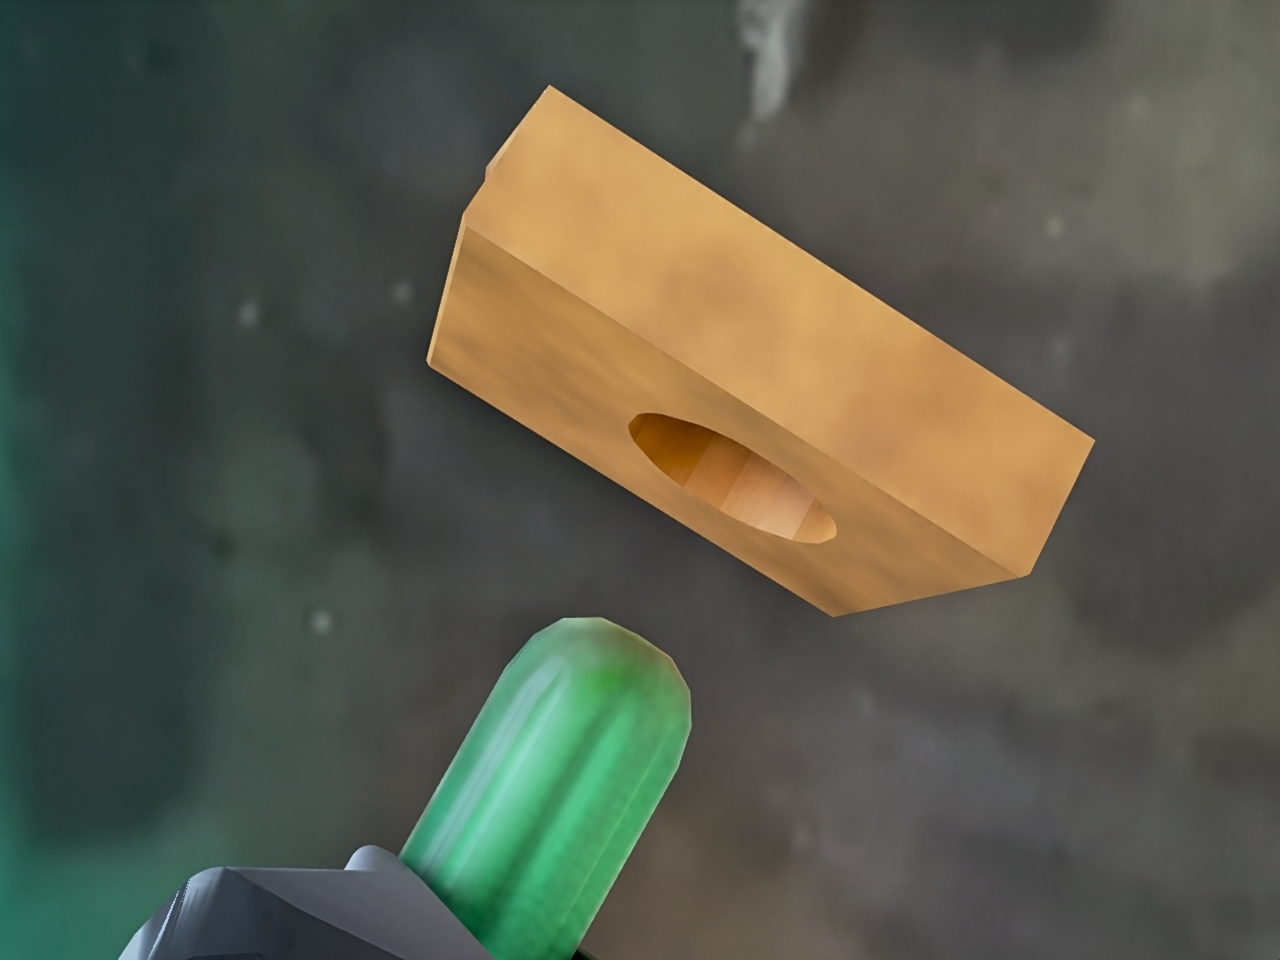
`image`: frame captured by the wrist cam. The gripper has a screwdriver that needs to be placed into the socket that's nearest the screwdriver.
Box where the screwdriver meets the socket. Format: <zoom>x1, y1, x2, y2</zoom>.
<zoom>340, 260, 1040, 960</zoom>
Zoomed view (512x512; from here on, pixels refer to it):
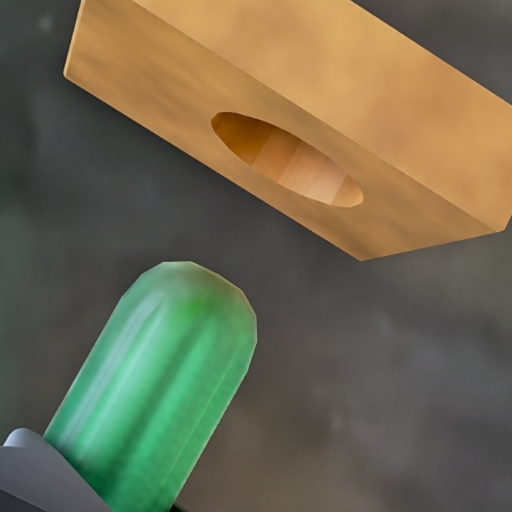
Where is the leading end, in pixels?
(217, 273)
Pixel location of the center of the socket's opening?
(285, 161)
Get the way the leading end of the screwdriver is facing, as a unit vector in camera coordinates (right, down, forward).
[0.49, -0.87, 0.04]
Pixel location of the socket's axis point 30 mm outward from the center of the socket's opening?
(177, 351)
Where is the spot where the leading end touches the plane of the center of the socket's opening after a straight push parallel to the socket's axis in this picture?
(282, 159)
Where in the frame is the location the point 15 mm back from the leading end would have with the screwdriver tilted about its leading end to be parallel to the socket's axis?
(161, 373)
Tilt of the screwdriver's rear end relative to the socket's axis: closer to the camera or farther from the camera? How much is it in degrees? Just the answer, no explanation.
13 degrees farther
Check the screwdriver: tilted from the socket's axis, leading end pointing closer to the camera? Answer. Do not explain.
yes
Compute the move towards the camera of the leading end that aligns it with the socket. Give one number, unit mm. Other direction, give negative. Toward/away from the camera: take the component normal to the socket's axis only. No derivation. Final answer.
0.1
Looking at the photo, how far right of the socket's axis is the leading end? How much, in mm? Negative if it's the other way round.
-0.4
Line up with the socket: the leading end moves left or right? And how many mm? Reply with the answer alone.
0.4 mm right
